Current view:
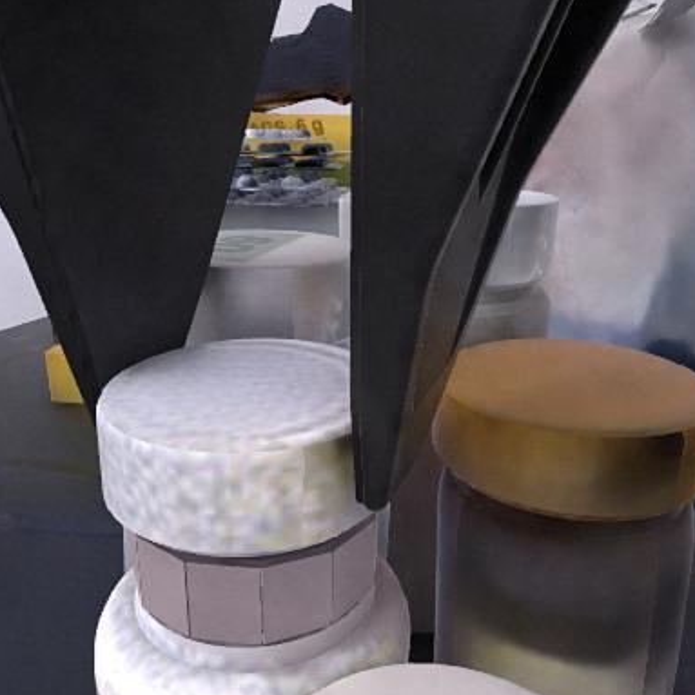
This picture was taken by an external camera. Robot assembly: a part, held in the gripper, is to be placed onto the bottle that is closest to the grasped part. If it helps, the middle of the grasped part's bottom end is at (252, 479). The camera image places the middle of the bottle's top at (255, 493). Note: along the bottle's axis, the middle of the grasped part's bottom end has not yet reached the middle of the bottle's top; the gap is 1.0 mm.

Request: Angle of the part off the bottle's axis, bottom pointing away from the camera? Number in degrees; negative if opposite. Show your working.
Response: Bottom at (252, 479)
10 mm back along its center line: (249, 408)
If it were straight, that would be at (249, 407)
The difference has a component of 0.4 px closer to the camera
At about 3.03 px/mm, that's 0.4 / 3.03 = 0.1 mm
Its tail end leans asin(0.1 / 10) = 1° that way, so its bottom points farther from the camera
=> 1
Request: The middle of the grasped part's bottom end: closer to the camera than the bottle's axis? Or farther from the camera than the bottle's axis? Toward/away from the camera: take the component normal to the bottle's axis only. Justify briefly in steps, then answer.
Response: Bottom at (252, 479), bottle at (255, 493)
Gap along the axis ≈ 1.0 mm
Pushed straight on, it lands at (252, 486)
Its miss has a component of 7.4 px farther from the camera
Scale that way ≈ 3.81 px/mm
Offset = 7.4 / 3.81 = 1.9 mm
=> farther
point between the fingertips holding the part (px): (244, 442)
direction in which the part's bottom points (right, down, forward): [-0.01, 0.94, 0.34]
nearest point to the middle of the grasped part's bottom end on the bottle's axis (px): (255, 486)
